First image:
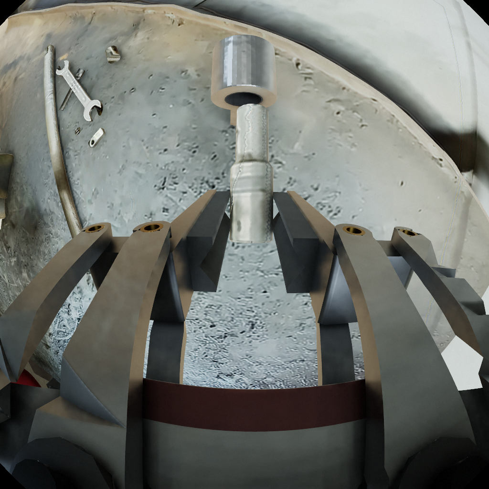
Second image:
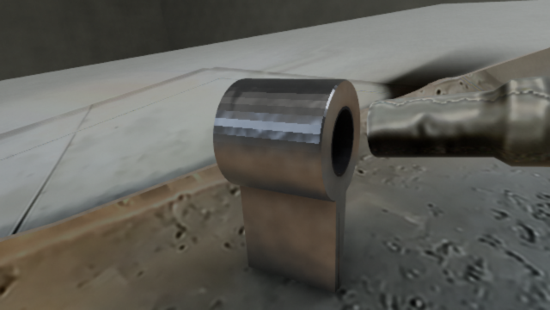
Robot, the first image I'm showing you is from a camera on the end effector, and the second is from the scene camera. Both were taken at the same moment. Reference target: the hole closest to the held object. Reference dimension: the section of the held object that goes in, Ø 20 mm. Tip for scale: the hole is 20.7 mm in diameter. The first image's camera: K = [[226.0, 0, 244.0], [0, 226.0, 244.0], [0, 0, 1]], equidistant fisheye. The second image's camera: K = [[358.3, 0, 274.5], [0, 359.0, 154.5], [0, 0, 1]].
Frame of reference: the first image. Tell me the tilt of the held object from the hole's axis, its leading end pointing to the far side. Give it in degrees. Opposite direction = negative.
+7
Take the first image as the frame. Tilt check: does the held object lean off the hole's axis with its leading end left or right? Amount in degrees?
0 degrees
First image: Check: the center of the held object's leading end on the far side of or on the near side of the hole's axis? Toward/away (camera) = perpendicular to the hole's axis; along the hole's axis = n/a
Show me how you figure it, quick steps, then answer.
The first image: leading end at (252, 110), hole at (243, 99)
The second image: leading end at (374, 129), hole at (343, 141)
Let g be the gap along the axis, d the offset away from the first image's camera, and s the offset to the right in the first image
s ≈ 4.9 mm
In the first image it looks 6.7 mm out along the axis: 0.91 g + 0.41 d - 0.01 s = 6.7
In the second image it looks -4.8 mm across the axis (down is positive): 0.92 d - 0.4 s = -4.8
Solving: g = 8.8 mm, d = -3.1 mm
=> Near side
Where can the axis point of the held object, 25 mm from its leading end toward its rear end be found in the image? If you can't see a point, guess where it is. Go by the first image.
(252, 150)
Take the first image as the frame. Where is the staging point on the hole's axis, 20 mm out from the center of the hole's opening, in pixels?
(243, 130)
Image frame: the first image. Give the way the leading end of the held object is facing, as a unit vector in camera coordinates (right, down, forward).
[0.01, -1.00, -0.09]
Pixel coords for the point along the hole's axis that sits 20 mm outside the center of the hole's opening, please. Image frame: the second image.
(409, 147)
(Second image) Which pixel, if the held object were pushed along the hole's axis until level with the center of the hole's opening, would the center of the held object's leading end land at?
(347, 127)
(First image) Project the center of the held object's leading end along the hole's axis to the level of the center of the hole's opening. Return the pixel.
(252, 97)
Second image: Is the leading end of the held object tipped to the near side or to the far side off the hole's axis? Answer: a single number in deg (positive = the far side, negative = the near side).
+3
